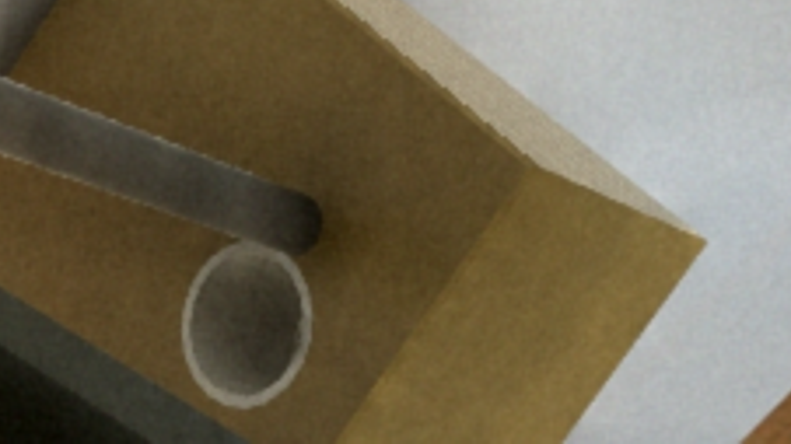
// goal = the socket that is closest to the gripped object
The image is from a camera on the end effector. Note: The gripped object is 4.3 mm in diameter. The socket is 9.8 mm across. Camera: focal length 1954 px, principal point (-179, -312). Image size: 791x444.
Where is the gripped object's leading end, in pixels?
(296, 224)

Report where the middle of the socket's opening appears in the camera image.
(245, 322)

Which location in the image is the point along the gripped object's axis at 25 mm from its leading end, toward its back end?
(53, 135)

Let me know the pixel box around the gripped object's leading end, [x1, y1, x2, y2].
[270, 193, 322, 256]

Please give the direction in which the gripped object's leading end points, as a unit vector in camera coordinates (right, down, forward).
[0.74, 0.38, 0.55]

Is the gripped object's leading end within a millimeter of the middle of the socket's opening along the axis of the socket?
yes

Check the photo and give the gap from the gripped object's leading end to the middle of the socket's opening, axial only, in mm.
0.5 mm

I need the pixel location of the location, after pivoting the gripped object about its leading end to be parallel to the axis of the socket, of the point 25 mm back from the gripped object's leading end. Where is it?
(49, 132)

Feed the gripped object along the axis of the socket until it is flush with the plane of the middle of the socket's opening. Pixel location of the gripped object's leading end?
(300, 226)

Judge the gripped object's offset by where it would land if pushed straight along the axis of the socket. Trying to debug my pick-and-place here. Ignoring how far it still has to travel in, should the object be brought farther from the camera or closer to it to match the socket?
Farther

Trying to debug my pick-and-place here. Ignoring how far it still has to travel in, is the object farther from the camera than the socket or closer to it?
Closer

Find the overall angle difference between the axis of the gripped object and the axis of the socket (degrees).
1°
